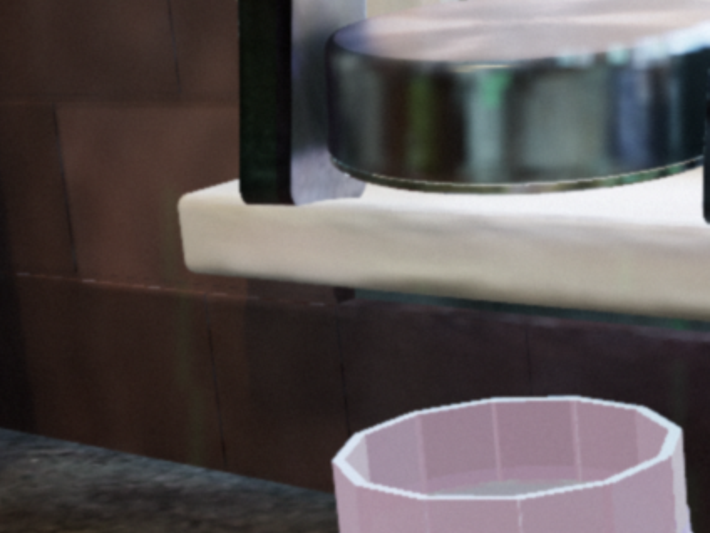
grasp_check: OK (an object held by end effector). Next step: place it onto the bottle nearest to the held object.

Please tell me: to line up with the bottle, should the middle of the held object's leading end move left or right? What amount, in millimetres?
Left, 5.4 mm

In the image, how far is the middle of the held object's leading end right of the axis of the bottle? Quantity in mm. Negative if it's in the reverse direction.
5.4

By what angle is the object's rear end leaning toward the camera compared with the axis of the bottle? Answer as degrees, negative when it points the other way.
4

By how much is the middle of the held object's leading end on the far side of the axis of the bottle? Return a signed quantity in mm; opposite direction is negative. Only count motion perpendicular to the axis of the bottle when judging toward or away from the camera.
7.9

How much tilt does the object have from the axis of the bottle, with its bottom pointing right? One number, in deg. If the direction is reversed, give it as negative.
-3

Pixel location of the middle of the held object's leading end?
[529, 147]

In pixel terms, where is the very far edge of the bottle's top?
[502, 397]

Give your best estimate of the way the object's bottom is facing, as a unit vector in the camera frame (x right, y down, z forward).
[0.10, 0.94, 0.32]

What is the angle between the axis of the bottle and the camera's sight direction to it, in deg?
73°

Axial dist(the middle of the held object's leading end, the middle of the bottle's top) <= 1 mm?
No

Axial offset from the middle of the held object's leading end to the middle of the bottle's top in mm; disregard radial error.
32.1 mm

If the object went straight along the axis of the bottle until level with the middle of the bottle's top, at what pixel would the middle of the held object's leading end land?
[551, 420]
